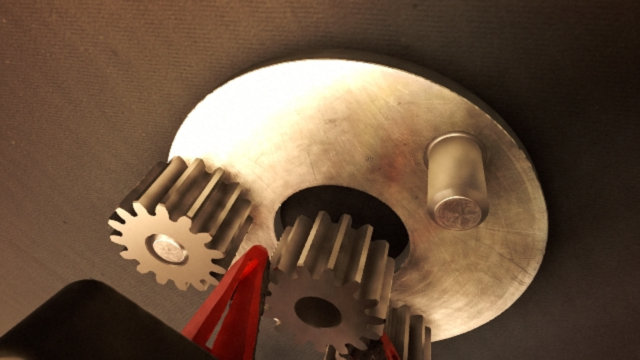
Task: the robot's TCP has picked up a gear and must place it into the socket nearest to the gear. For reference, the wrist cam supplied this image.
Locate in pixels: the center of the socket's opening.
[339, 239]
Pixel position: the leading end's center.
[336, 256]
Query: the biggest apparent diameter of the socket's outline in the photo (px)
138
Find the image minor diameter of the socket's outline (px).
94
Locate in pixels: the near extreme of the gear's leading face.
[347, 213]
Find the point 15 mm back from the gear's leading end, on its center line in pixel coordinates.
[326, 287]
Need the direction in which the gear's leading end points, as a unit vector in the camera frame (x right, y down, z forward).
[0.26, -0.55, 0.79]
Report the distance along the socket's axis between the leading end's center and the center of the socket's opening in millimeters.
5.5 mm
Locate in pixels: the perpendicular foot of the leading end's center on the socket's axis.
[336, 250]
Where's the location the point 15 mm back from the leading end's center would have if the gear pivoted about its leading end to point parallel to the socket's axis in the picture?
[327, 289]
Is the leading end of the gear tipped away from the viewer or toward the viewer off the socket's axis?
away
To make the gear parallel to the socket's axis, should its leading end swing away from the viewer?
no
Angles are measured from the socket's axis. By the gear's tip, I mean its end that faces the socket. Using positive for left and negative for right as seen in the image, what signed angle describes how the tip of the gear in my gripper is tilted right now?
-2°
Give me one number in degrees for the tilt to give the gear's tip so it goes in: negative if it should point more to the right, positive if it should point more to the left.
+2°
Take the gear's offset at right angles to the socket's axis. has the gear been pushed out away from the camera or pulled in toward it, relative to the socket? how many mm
pushed out away from the camera, 3.2 mm
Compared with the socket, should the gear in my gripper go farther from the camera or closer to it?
It should go closer to the camera.
